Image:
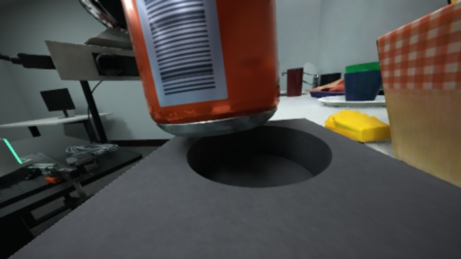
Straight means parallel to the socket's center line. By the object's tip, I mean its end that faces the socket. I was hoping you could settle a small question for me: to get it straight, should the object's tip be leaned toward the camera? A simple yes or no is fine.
No

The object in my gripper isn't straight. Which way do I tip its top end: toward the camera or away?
Toward the camera.

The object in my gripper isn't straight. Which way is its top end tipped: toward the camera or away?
Away from the camera.

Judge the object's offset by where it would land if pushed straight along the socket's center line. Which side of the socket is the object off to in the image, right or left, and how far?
Left, 17.0 mm

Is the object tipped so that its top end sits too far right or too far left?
left

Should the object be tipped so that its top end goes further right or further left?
right

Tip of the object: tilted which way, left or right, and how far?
1.8° to the right

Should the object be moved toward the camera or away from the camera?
toward the camera
